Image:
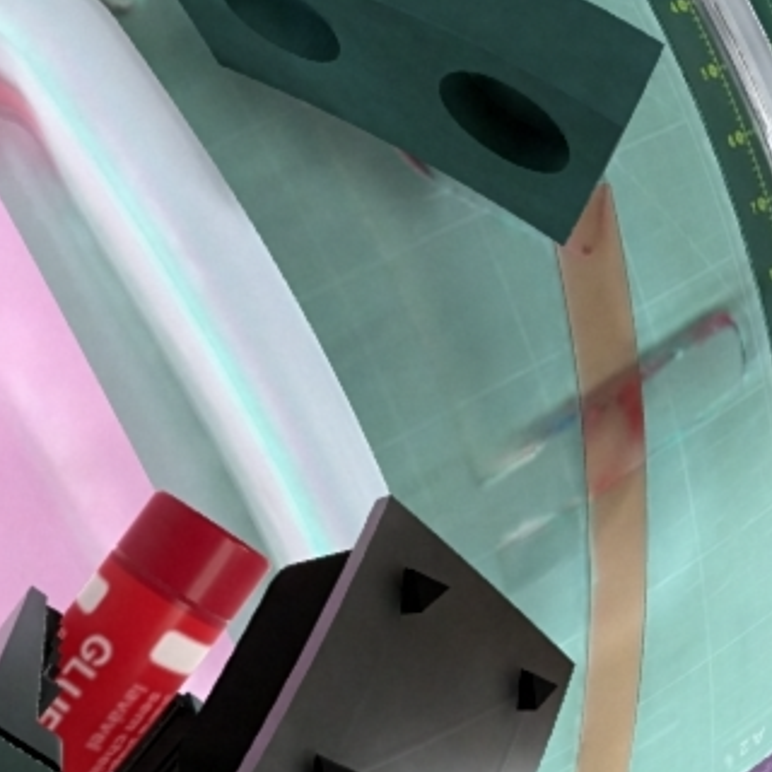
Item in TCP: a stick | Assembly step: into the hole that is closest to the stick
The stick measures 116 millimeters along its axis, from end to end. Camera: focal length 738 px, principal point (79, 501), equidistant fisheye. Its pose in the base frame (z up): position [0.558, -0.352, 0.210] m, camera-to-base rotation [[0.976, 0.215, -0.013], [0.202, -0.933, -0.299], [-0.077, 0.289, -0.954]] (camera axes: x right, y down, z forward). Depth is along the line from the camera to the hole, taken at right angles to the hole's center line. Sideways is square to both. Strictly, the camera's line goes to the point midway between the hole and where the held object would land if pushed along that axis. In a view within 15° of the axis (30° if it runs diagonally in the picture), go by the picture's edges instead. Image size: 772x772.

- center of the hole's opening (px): (503, 124)
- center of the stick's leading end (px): (216, 525)
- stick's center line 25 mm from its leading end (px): (145, 631)
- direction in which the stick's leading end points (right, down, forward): [0.55, -0.84, -0.06]
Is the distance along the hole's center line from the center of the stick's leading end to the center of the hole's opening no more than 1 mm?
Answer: no
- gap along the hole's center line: 98.4 mm
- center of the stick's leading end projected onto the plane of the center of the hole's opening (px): (480, 109)
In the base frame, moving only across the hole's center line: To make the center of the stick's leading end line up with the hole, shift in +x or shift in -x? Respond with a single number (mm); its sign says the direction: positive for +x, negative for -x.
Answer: 4.7
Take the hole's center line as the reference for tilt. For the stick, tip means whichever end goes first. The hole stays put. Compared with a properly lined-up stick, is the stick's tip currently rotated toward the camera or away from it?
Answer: The tip is rotated 13.3° away from the camera.
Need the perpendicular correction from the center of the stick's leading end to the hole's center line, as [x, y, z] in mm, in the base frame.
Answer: [4.7, -1.6, 1.7]
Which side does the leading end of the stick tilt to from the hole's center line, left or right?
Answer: left
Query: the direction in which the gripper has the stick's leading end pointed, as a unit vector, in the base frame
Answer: [0.35, 0.91, -0.23]
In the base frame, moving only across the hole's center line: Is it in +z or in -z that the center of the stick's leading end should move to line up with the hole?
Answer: +z
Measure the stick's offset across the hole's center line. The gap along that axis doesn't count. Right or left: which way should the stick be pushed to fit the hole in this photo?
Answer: It should be pushed to the right.
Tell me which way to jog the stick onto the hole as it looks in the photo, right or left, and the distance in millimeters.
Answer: Right, 5.2 millimeters
